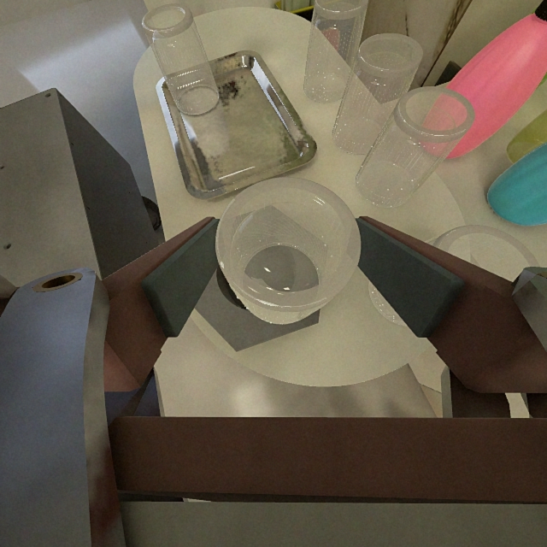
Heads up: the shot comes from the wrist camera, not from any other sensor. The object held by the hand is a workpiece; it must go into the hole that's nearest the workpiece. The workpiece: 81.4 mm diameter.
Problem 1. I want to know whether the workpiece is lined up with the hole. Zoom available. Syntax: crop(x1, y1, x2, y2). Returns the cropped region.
crop(180, 200, 420, 440)
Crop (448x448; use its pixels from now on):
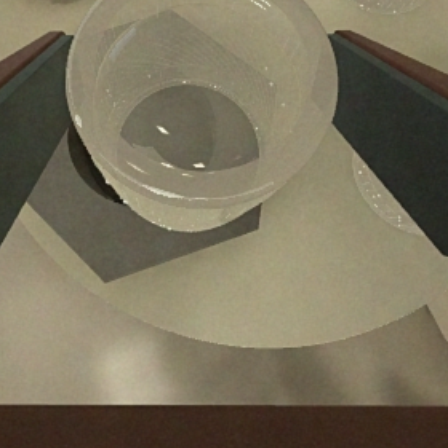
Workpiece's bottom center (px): [187, 150]
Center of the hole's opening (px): [141, 130]
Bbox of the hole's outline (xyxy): [67, 63, 216, 205]
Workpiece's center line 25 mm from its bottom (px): [189, 137]
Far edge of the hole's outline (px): [121, 66]
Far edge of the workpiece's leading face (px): [163, 82]
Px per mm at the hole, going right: 1.8
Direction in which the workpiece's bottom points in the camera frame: [0.00, 0.27, 0.96]
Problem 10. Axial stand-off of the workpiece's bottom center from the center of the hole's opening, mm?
Hard to tell from this far: roughly 0 to 14 mm. A closer look would settle it.
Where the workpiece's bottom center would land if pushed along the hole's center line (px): [187, 153]
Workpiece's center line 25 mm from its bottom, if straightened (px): [186, 137]
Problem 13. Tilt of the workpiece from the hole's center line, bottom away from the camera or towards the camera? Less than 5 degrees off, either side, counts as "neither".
neither
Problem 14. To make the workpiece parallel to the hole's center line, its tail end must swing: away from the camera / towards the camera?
Away
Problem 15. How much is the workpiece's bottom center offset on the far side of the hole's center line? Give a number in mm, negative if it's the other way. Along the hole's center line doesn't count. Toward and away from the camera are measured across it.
-20.6
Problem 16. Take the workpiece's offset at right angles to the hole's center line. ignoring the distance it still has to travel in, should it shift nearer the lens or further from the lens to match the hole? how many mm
further from the lens, 20.6 mm
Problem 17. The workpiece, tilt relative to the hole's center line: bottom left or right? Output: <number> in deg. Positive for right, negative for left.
-3
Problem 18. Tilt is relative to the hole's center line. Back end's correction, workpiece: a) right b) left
b
